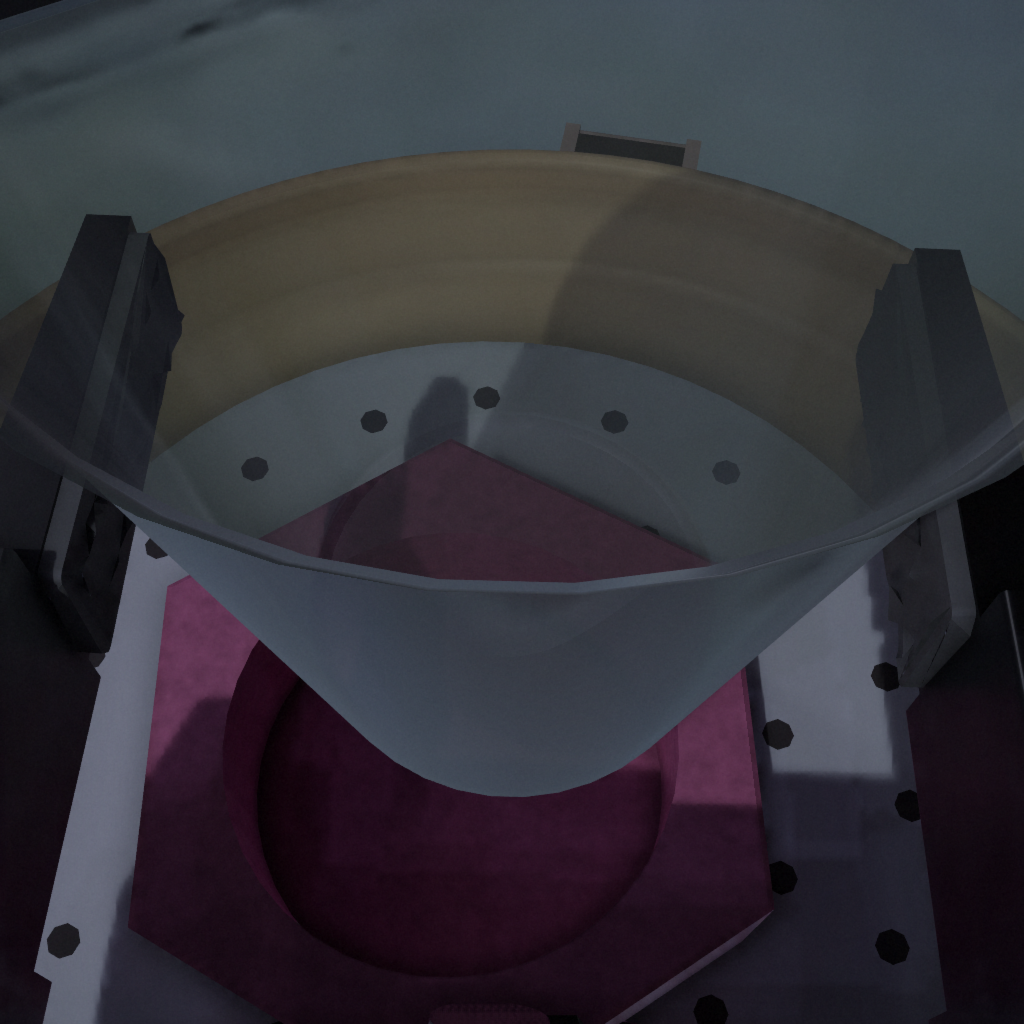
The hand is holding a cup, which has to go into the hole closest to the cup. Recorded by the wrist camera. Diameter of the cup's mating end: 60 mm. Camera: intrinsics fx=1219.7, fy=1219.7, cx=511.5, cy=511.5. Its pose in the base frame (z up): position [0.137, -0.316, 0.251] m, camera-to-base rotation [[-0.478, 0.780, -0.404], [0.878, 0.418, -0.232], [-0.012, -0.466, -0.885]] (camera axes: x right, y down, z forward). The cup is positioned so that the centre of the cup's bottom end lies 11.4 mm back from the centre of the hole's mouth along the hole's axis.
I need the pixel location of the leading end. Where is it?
(513, 596)
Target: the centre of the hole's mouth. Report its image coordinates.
(450, 735)
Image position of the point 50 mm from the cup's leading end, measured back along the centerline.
(515, 429)
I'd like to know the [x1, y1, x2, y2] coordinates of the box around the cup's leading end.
[316, 421, 710, 795]
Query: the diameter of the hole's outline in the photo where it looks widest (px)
458 px
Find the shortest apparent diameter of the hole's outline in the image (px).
439 px
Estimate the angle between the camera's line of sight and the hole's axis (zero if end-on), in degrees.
17.7°
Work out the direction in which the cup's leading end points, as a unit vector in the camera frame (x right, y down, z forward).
[0.00, 0.40, 0.92]
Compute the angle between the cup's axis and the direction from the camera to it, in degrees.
19.6°
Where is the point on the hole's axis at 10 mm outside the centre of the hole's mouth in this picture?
(446, 712)
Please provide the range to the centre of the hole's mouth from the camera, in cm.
17.5 cm
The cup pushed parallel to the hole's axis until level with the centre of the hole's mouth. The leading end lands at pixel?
(514, 627)
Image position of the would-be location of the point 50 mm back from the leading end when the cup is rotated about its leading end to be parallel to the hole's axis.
(508, 398)
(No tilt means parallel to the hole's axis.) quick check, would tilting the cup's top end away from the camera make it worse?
no
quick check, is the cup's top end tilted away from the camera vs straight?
no
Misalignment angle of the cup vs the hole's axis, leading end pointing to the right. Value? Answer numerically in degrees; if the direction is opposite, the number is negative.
-0.3
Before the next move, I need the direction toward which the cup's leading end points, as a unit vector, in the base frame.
[-0.06, -0.05, -1.00]
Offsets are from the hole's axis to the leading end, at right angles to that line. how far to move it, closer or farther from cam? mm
closer, 15.3 mm
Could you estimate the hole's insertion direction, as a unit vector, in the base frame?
[0.00, 0.00, -1.00]
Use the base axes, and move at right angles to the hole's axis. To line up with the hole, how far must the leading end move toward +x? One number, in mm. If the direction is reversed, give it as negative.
18.6
